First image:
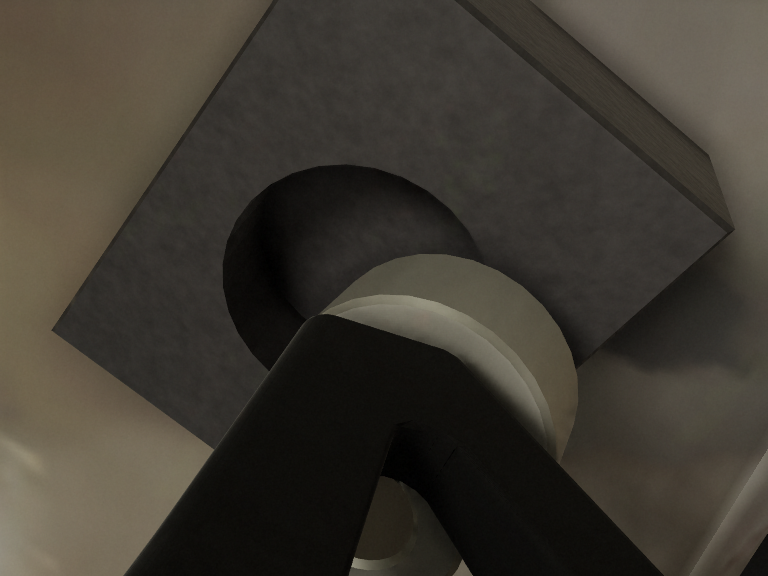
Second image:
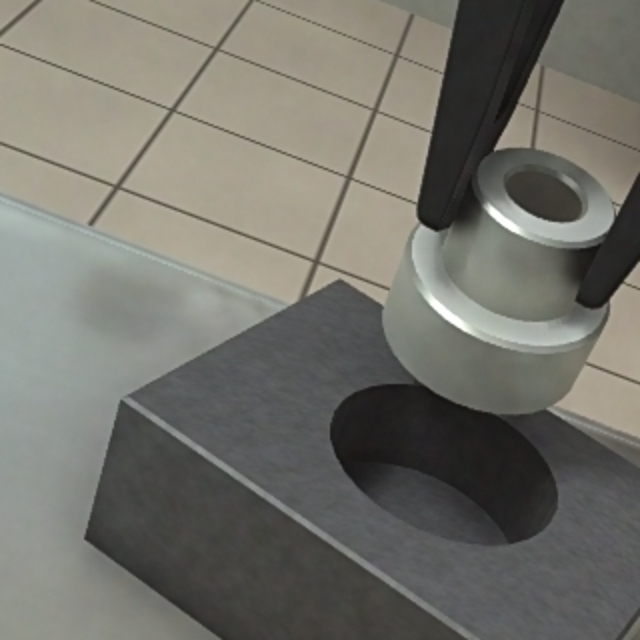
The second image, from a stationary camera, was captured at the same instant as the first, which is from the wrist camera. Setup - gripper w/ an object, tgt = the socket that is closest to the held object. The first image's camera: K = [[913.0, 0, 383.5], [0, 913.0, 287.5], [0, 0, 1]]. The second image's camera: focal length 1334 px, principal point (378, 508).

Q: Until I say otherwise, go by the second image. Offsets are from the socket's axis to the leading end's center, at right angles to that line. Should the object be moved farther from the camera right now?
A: No
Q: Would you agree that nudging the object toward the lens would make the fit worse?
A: No
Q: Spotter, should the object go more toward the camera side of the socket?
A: Yes
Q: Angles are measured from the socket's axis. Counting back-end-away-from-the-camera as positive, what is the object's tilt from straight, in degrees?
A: -10 degrees
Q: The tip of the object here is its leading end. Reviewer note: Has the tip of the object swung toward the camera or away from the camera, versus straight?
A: The tip has swung 10° away from the camera.
